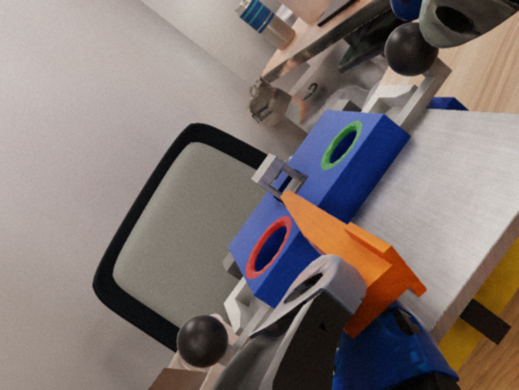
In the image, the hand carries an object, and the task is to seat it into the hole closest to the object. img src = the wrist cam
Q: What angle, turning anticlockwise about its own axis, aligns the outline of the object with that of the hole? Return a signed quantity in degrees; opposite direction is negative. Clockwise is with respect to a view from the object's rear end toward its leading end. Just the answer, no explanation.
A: 13
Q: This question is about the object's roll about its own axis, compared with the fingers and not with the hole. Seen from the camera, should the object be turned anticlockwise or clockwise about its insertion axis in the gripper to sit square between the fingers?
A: Anticlockwise
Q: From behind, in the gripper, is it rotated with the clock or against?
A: with
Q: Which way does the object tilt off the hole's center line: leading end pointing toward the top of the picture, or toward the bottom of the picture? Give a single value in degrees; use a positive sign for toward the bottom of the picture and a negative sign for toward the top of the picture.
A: 1
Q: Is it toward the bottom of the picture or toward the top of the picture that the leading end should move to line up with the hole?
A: Up
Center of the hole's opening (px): (285, 183)
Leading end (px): (289, 199)
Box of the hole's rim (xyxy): [270, 168, 300, 198]
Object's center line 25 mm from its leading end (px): (306, 210)
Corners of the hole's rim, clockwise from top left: (282, 168), (300, 181), (288, 198), (270, 185)
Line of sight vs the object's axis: 18°
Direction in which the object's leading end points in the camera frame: [-0.21, -0.17, 0.96]
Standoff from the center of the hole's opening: 26.5 mm
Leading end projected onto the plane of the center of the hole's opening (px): (275, 189)
